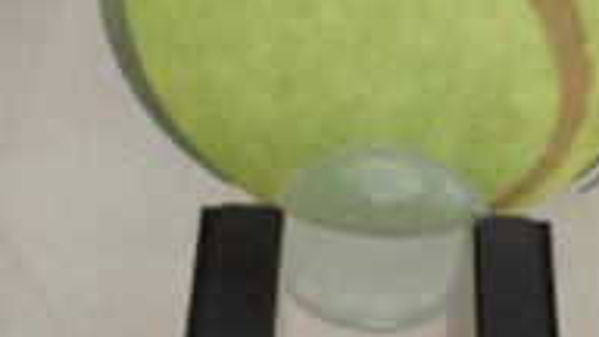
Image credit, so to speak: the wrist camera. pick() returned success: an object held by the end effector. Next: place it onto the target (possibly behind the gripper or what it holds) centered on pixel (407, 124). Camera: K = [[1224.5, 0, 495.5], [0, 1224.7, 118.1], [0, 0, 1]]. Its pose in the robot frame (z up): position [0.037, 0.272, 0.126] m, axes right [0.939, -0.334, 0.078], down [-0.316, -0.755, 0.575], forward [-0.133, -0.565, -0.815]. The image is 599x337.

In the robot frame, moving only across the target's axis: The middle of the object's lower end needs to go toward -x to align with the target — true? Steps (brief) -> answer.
Move to the right ≈ 2.9 mm, along [0.93, -0.37, 0.00]
Move away from the viewer ≈ -4.6 mm, along [-0.37, -0.93, 0.00]
x: 2.9 × 0.93 + -4.6 × -0.37 = 4.4 mm
Answer: no

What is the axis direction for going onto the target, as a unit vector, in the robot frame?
[0.00, 0.00, -1.00]

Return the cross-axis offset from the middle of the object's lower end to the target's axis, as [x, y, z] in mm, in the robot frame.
[4.4, 3.2, 0.0]

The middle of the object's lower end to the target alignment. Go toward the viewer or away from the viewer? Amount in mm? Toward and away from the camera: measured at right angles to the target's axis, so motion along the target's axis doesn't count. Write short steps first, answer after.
Leading end at [379, 221], target at [407, 124]
Gap along the axis ≈ 9.1 mm
Pushed straight on, it lands at [379, 162]
Its miss has a component of 37.4 px away from the viewer
Scale that way ≈ 8.11 px/mm
Offset = 37.4 / 8.11 = 4.6 mm
Answer: toward, 4.6 mm
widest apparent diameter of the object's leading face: 212 px
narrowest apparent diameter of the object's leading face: 164 px
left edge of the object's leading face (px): [272, 223]
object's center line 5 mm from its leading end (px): [379, 255]
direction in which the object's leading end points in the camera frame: [-0.08, -0.57, 0.82]
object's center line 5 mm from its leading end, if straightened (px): [379, 256]
